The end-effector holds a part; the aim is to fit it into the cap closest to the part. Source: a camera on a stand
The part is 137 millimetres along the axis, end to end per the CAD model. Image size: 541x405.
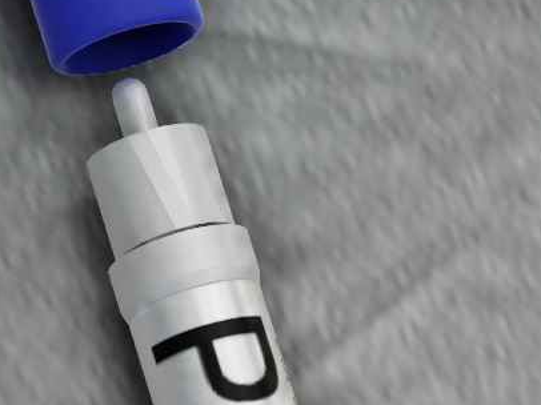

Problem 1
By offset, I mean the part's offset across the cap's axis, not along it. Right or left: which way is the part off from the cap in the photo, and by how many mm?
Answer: Left, 1.3 mm

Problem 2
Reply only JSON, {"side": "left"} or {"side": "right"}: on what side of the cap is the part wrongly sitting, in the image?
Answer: {"side": "left"}

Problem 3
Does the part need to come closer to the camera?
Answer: Yes.

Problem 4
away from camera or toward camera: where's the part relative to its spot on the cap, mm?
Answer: away from camera, 0.9 mm
